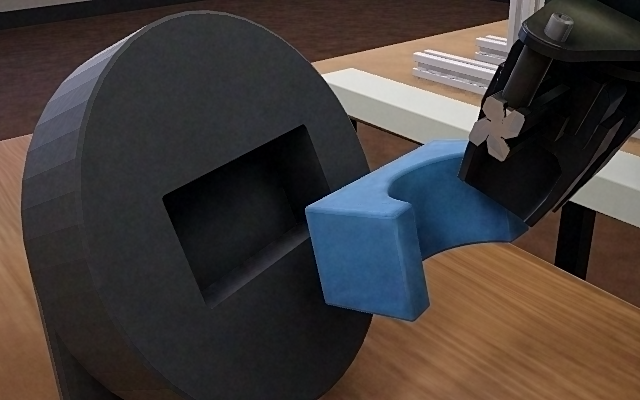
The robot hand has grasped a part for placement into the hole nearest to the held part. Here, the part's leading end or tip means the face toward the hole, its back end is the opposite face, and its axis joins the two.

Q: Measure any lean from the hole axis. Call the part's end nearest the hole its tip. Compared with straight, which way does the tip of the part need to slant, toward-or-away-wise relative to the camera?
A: Toward the camera
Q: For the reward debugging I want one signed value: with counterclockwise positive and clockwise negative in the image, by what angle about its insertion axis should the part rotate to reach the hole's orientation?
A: 1.6°
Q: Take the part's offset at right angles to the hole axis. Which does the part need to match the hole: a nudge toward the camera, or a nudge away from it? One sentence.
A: It needs a nudge toward the camera.
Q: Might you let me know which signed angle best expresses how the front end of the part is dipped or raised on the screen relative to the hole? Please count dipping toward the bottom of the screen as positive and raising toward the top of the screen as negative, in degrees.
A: -11.9°
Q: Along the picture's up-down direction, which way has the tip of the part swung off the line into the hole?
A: Upward
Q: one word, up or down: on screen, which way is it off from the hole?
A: down
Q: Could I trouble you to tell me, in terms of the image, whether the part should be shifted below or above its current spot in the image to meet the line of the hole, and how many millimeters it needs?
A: Above, 10.8 mm
